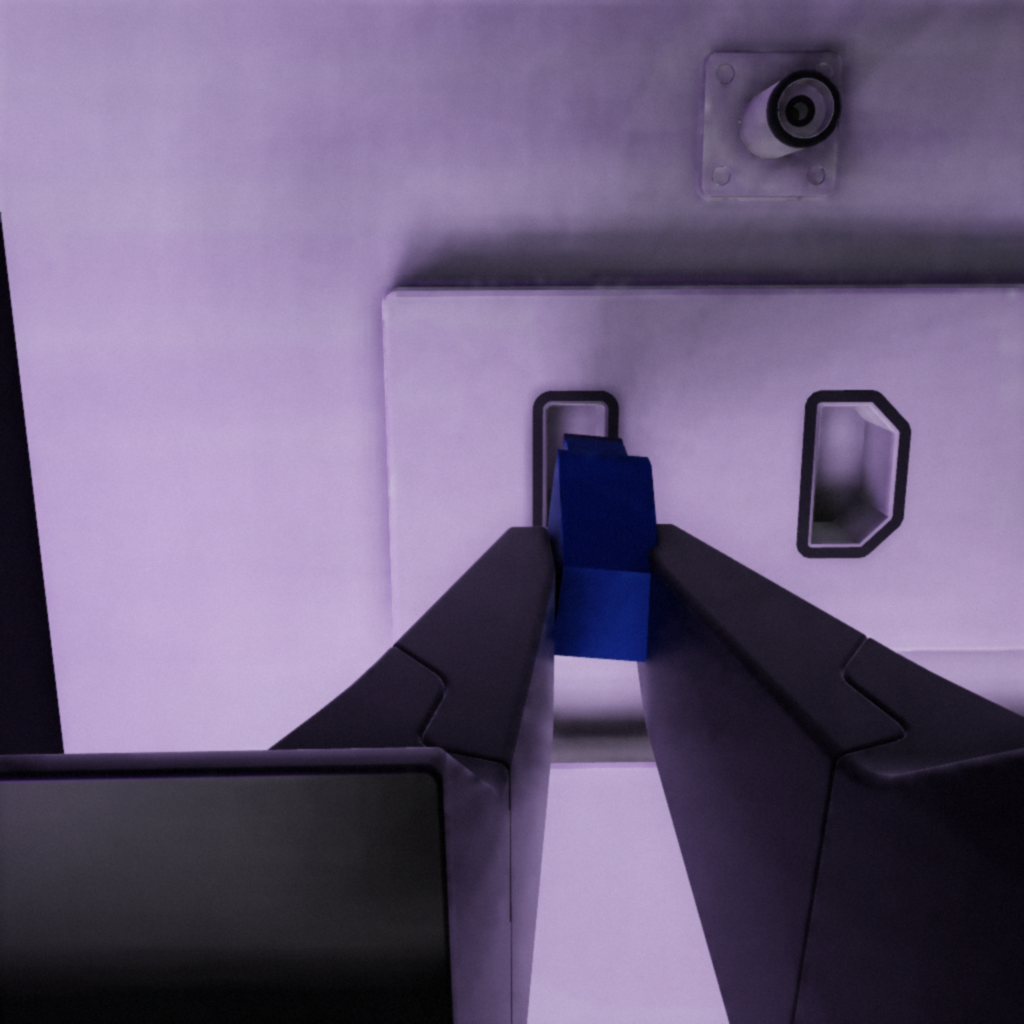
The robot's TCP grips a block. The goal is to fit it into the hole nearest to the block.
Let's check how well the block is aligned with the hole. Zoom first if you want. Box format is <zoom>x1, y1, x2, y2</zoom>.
<zoom>370, 280, 700, 610</zoom>
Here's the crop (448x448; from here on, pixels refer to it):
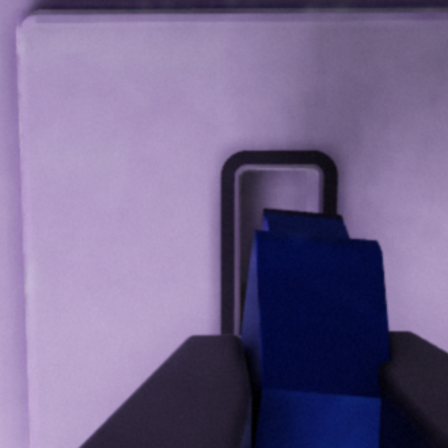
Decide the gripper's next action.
Tilt the block's tail end 10° up in the image, pivoting on its leading end. Roll it 6° counterclockwise, as seen from its tail end. Then guide it straight in.
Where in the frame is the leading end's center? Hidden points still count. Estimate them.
(288, 310)
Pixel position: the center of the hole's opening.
(278, 269)
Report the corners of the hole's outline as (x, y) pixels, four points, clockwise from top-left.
(239, 169), (319, 169), (315, 366), (238, 366)
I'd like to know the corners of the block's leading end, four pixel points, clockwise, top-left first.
(263, 207), (342, 215), (312, 407), (238, 401)
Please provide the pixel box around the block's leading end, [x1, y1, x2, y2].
[238, 207, 342, 407]
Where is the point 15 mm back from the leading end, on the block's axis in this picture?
(305, 387)
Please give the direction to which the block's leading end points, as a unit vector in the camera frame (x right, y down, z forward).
[-0.02, -0.40, 0.92]
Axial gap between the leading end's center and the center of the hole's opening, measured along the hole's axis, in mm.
Unclear from nearly end-on: probably 9 to 23 mm. A side view would settle it.
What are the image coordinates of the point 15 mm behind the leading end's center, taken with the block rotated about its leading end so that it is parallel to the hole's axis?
(305, 356)
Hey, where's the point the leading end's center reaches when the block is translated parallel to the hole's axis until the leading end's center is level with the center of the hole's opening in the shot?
(275, 273)
